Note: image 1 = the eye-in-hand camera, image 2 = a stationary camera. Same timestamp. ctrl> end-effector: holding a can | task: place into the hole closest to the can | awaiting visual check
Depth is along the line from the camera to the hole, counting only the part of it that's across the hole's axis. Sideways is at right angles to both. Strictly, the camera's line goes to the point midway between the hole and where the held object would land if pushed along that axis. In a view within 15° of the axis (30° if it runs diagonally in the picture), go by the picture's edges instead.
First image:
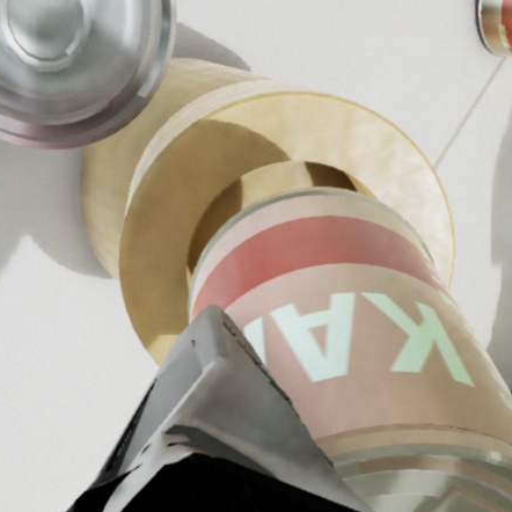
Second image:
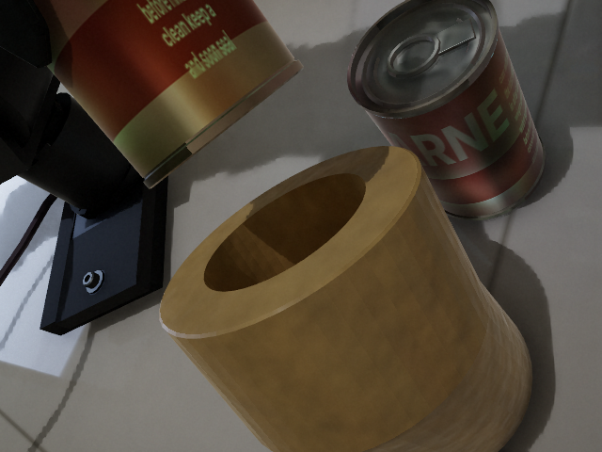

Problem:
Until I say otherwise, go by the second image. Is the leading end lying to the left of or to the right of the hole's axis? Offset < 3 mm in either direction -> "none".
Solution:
none

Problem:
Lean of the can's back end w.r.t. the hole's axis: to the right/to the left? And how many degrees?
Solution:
left, 5°

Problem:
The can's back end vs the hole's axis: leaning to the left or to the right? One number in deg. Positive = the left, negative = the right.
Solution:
5

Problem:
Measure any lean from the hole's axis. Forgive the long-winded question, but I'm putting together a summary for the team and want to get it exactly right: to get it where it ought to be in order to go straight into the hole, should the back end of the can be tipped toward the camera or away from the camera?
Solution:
Toward

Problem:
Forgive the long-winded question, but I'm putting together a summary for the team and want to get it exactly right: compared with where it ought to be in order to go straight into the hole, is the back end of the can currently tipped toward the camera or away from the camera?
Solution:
Away

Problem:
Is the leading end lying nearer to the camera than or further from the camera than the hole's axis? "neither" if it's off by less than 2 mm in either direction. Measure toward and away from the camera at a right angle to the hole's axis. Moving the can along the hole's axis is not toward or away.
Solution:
neither

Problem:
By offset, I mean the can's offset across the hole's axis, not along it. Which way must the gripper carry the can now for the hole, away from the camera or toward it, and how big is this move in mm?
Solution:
Toward the camera, 1.0 mm.
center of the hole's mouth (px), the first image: (296, 270)
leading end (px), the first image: (315, 307)
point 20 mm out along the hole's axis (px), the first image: (311, 295)
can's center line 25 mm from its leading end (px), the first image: (329, 369)
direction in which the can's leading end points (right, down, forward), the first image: [-0.13, -0.49, 0.86]
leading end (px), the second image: (227, 128)
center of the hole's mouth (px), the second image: (282, 227)
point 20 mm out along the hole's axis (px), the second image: (245, 172)
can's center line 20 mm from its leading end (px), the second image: (179, 68)
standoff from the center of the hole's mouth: 32.7 mm
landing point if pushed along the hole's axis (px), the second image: (288, 222)
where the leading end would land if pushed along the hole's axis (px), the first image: (289, 263)

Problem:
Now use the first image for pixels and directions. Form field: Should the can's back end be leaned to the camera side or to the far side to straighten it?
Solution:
The back end should be leaned 3° to the camera side.

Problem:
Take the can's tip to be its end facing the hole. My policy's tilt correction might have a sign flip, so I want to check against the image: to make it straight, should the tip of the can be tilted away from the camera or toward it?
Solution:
The tip should be tilted away from the camera.
